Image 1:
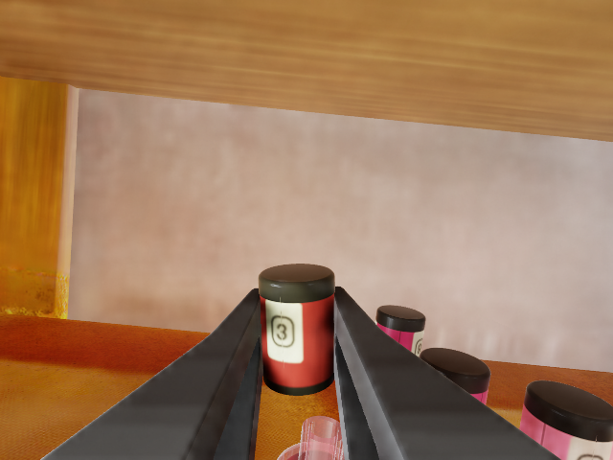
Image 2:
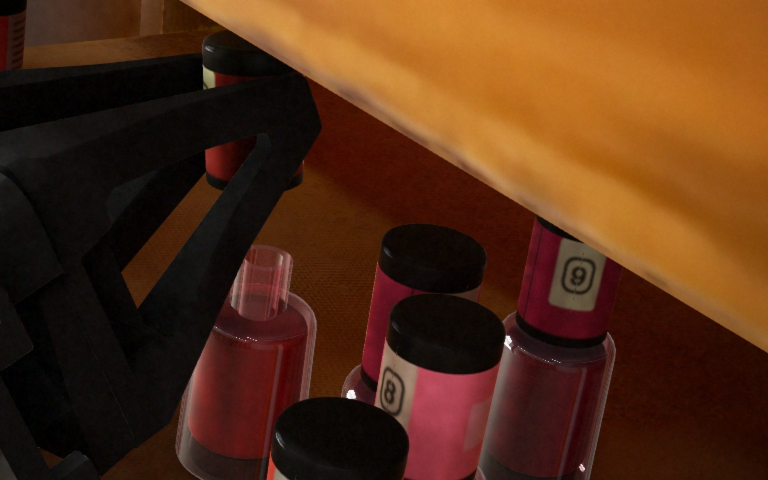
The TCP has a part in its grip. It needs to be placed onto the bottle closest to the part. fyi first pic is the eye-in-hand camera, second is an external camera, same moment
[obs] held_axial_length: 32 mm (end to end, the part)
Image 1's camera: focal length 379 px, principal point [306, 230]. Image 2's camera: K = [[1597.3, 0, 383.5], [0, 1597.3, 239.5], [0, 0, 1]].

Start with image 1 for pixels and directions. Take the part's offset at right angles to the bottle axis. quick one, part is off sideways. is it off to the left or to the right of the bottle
to the left

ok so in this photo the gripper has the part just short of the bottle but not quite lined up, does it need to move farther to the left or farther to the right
farther to the right

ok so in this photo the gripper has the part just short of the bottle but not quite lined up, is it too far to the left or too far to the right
too far to the left

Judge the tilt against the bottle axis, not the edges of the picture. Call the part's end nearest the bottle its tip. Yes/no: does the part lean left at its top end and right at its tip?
yes

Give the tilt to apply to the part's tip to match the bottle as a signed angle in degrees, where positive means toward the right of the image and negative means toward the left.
-7°

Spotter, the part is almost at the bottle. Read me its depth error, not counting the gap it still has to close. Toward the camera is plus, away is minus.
-1 mm

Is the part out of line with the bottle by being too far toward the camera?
No

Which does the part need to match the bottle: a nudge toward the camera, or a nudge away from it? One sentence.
It needs a nudge toward the camera.

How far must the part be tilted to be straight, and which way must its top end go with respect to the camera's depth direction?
4 degrees, top end away from the camera

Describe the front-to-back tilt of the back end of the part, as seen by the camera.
Leaning toward the camera
